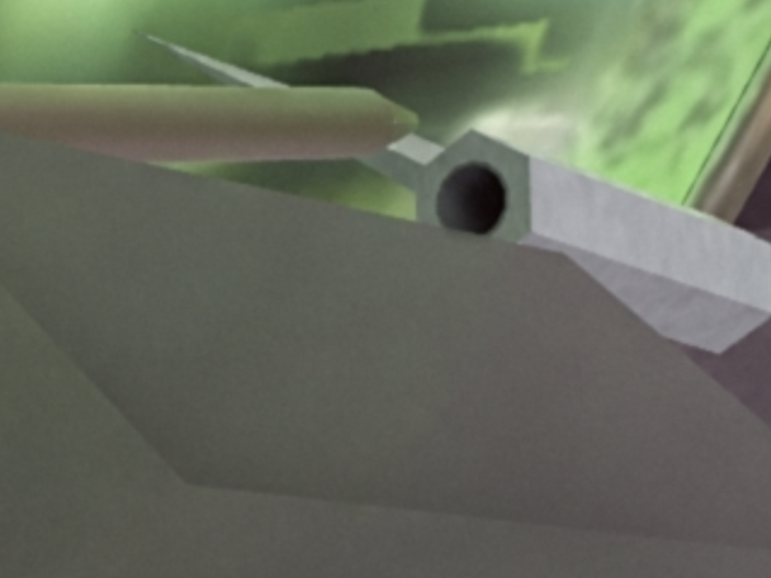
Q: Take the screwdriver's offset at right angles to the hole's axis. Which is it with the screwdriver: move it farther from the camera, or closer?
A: Move it closer to the camera, 1.5 mm.
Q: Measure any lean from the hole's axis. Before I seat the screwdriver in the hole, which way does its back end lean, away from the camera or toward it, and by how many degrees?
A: Toward the camera, by 12 degrees.
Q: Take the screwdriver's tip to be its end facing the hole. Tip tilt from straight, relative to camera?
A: 12° away from the camera.
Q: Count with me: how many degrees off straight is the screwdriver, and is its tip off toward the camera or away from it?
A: 12 degrees, away from the camera.
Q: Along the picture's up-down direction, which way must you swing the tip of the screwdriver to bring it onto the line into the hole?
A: Downward
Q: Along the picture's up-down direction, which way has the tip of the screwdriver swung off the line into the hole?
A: Upward
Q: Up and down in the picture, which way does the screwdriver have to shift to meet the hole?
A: Down
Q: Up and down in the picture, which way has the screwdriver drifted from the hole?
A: Up
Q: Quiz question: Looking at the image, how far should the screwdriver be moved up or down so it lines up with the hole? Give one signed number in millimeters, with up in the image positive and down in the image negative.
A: -4.8 mm
